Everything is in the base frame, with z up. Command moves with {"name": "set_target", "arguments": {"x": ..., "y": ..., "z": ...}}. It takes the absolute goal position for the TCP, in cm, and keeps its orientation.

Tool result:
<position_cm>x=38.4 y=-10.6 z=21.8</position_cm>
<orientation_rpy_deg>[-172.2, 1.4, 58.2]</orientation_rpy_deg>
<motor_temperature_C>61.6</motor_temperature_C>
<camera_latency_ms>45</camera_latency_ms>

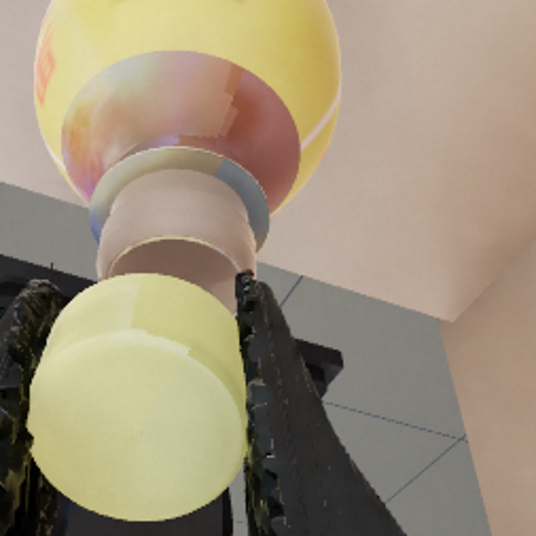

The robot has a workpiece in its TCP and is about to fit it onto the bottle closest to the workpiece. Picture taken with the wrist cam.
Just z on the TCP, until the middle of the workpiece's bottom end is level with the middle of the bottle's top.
{"name": "set_target", "arguments": {"x": 38.4, "y": -10.6, "z": 20.1}}

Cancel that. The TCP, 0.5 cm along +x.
{"name": "set_target", "arguments": {"x": 38.9, "y": -10.6, "z": 21.8}}
